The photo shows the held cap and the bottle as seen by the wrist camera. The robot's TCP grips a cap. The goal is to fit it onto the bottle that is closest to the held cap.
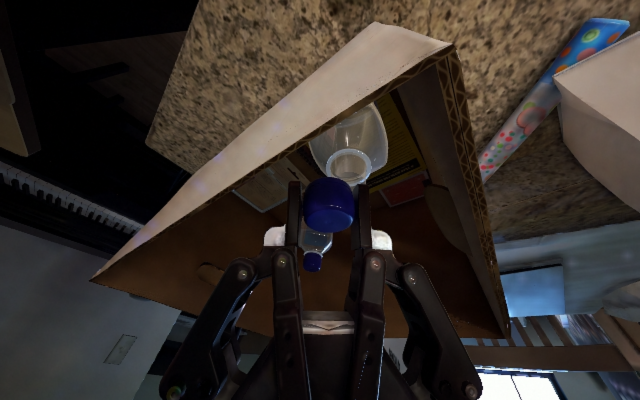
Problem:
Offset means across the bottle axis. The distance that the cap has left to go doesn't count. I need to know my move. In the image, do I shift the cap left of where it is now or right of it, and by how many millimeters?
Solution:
Right of it, 13 mm

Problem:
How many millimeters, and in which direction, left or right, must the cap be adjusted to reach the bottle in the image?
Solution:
13 mm, right

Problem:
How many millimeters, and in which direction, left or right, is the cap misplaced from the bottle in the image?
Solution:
13 mm, left

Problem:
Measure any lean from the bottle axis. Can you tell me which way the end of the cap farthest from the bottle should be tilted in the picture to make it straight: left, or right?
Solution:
Left

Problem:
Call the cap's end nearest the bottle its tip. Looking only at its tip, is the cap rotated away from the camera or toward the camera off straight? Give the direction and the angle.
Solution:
Toward the camera, 6°

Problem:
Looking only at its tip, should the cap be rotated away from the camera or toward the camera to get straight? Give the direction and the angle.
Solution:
Away from the camera, 6°

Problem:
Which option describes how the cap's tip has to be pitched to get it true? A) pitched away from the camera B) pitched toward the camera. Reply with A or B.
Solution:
A
